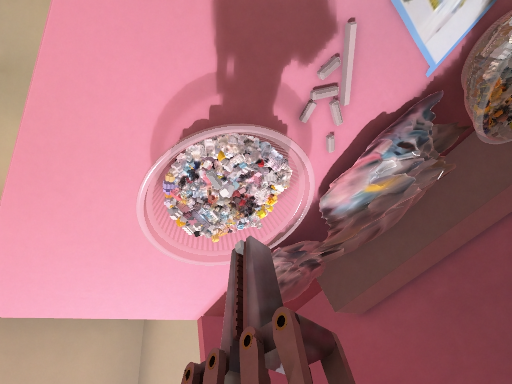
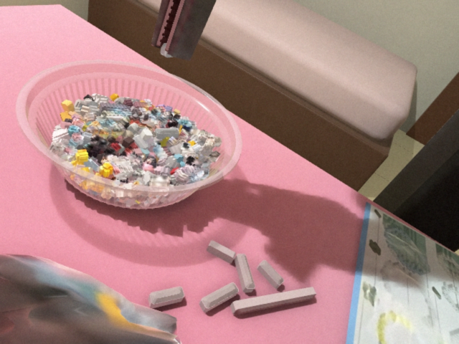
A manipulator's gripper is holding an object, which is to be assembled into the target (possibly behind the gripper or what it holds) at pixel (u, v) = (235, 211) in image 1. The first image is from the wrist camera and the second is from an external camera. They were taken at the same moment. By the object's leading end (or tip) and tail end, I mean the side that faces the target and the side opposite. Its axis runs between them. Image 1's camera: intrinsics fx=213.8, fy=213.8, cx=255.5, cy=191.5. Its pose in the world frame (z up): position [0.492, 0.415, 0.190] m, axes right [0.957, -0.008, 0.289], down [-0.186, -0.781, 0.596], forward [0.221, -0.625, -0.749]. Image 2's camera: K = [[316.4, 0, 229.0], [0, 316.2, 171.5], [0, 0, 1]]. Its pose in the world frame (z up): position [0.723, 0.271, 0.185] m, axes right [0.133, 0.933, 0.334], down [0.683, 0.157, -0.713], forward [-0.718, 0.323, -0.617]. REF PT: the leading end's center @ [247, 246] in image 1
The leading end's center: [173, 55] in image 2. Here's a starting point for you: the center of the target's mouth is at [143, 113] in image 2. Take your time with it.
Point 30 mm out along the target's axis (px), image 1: [243, 236]

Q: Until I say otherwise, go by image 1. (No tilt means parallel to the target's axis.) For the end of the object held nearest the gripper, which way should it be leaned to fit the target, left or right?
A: right
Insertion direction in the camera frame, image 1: [-0.29, -0.60, 0.75]
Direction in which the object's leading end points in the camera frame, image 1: [-0.19, -0.63, 0.75]

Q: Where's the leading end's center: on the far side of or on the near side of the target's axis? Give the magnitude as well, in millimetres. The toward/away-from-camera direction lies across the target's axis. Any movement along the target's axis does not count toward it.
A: Near side, 12 mm

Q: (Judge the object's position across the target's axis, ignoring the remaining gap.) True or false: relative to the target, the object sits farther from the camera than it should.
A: False
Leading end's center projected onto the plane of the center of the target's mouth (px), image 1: [232, 202]
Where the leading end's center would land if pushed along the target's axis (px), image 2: [158, 115]
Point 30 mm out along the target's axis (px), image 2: [150, 77]
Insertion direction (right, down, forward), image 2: [-0.33, 0.71, 0.62]
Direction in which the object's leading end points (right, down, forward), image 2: [-0.30, 0.78, 0.55]
